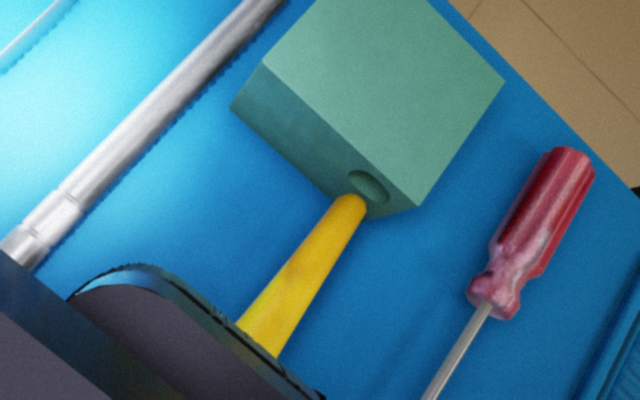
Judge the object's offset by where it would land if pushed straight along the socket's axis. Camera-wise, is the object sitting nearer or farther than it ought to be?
farther
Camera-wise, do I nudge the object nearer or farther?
nearer
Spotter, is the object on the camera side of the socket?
No
